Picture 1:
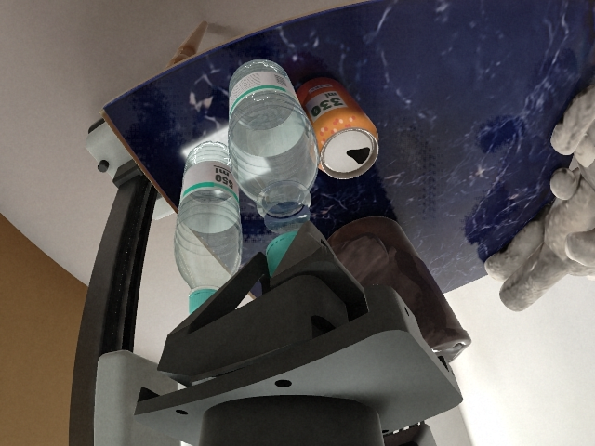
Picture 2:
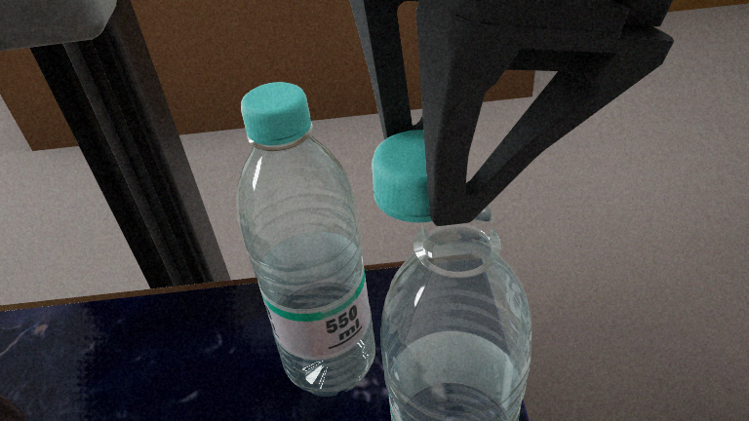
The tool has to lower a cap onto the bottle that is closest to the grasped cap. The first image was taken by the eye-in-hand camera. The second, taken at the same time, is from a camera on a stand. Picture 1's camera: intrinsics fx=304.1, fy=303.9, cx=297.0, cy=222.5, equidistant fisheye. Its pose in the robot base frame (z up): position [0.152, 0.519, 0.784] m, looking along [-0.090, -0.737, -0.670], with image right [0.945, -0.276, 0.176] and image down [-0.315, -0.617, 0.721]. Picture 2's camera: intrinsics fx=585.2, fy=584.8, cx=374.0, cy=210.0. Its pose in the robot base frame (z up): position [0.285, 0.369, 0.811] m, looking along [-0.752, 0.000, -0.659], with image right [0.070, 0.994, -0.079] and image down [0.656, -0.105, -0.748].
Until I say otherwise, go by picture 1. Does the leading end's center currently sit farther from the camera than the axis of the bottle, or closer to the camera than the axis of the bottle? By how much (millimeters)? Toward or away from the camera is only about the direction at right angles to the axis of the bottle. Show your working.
Picture 1: leading end at (293, 249), bottle at (284, 203)
Picture 2: leading end at (419, 192), bottle at (456, 242)
Let g be the gap along the axis, d the offset away from picture 1's camera, and s the offset to the right in picture 1
s ≈ -0.2 mm
In picture 1 it looks 26.3 mm out along the axis: 0.69 g + 0.72 d = 26.3
In picture 2 it looks -13.2 mm across the axis (right is positive): -1.0 d + 0.03 s = -13.2
Solving: g = 24.3 mm, d = 13.2 mm
So: farther, 13.2 mm
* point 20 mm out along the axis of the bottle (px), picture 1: (289, 228)
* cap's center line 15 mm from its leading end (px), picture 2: (418, 157)
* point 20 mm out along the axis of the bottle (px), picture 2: (457, 201)
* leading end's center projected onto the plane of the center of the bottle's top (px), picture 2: (421, 242)
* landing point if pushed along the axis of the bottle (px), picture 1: (287, 218)
